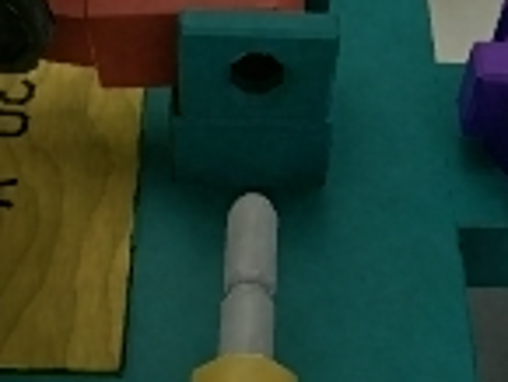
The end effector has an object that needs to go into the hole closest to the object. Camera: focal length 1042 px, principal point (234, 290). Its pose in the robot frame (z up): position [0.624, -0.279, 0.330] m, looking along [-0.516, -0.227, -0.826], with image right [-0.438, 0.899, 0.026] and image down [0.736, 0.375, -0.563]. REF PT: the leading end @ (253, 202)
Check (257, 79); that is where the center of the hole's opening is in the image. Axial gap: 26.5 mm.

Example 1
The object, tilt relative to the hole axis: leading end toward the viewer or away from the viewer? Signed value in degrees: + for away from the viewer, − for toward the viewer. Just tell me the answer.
1

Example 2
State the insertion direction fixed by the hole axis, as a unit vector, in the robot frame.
[-0.91, -0.41, 0.01]
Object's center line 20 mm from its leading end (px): (248, 301)

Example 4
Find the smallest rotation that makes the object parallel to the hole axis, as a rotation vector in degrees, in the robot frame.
[0, 1, 1]

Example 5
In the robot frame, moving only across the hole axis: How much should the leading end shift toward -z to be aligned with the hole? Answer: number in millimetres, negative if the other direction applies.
-2
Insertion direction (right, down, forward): [0.03, -0.83, 0.56]
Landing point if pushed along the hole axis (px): (256, 87)
